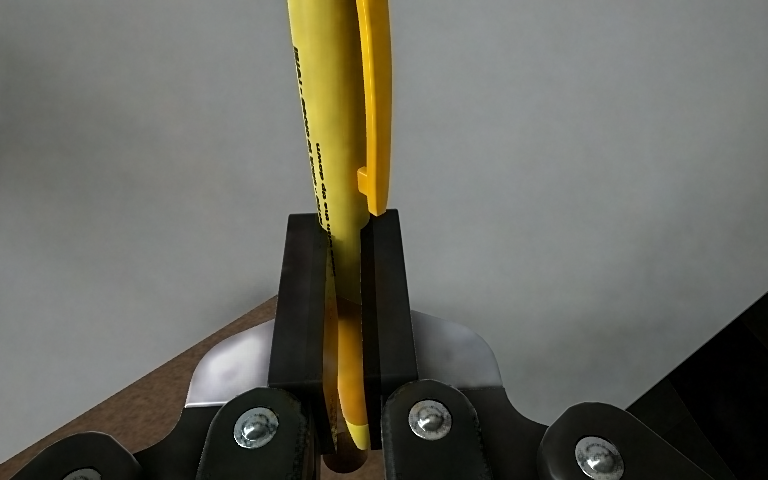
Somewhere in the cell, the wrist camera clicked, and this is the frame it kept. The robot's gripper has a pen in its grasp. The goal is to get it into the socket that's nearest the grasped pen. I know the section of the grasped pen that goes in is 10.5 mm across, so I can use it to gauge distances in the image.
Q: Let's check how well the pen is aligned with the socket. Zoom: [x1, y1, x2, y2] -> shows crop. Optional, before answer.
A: [290, 310, 460, 480]
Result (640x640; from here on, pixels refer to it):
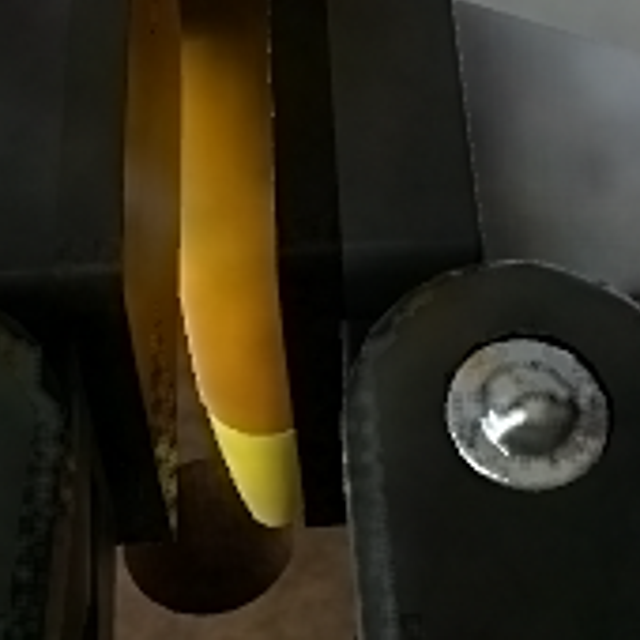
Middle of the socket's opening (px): [209, 533]
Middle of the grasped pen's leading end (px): [276, 500]
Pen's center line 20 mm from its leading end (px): [263, 336]
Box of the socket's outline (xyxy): [123, 457, 296, 615]
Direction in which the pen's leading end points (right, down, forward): [0.02, 0.80, 0.60]
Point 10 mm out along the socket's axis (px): [197, 448]
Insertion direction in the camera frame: [0.05, 0.84, 0.54]
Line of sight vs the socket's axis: 34°
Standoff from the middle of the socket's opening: 2.8 mm
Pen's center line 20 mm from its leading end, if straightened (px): [256, 319]
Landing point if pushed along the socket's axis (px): [279, 523]
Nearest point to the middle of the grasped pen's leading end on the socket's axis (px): [206, 510]
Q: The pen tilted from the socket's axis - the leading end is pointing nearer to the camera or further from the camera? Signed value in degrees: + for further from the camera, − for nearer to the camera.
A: +4
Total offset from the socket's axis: 5.2 mm
